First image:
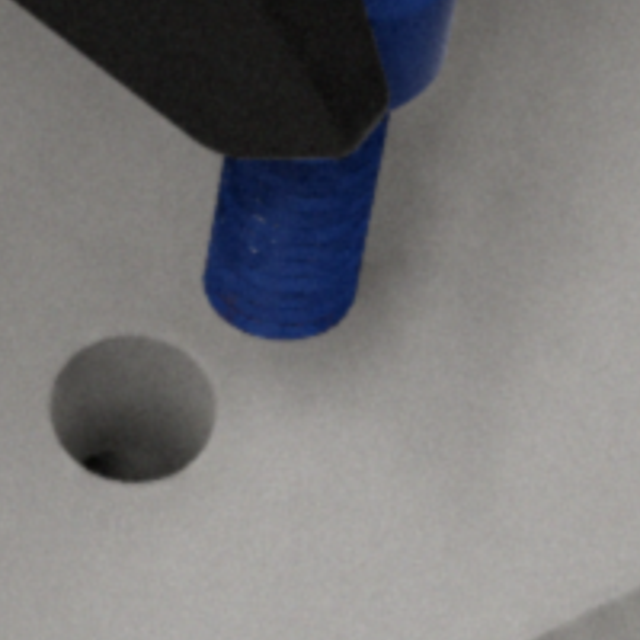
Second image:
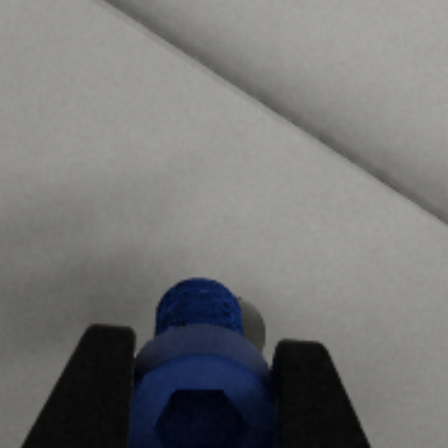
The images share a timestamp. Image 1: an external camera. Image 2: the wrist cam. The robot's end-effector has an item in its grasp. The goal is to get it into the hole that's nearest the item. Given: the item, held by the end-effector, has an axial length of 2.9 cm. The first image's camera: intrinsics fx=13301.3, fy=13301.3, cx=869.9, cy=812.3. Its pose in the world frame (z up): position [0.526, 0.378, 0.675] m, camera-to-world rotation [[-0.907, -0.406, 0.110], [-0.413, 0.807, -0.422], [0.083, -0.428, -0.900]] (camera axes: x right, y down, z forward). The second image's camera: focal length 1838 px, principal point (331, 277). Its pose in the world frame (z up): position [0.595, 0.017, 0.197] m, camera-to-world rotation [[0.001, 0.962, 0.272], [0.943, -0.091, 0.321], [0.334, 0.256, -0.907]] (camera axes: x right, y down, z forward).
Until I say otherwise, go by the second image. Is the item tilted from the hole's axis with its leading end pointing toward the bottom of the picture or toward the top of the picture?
up

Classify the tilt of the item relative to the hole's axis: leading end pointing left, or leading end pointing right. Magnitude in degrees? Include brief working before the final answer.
Leading end at (198, 316)
20 mm back along its center line: (199, 391)
If it were straight, that would be at (259, 379)
The difference has a component of 58.5 px left
At about 11.08 px/mm, that's 58.5 / 11.08 = 5.3 mm
Its tail end leans asin(5.3 / 20) = 15° that way, so its leading end points right
So: right, 15°

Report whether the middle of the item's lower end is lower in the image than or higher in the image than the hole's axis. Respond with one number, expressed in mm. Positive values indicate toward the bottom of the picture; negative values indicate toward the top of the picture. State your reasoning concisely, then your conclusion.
Leading end at (198, 316), hole at (223, 338)
Gap along the axis ≈ 9.9 mm
Pushed straight in, it lands at (172, 289)
Its miss has a component of 54.2 px toward the top of the picture
Scale that way ≈ 9.28 px/mm
Offset = 54.2 / 9.28 = 5.8 mm
So: -5.8
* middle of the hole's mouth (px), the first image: (133, 407)
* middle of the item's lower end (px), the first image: (278, 290)
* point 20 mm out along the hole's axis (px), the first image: (145, 238)
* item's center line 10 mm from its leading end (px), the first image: (301, 166)
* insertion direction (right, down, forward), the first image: [-0.08, 0.43, 0.90]
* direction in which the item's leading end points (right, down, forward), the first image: [-0.16, 0.64, 0.75]
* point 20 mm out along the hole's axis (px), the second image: (283, 399)
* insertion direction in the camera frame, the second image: [-0.33, -0.26, 0.91]
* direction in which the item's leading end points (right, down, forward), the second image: [-0.07, -0.30, 0.95]
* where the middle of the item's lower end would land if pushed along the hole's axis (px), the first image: (270, 373)

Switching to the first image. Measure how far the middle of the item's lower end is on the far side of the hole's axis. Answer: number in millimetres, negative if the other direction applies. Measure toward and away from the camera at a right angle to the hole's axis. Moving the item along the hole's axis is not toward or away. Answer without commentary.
2.8

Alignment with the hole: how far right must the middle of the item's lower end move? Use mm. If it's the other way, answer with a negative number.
-7.4

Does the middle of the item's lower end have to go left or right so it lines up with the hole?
left
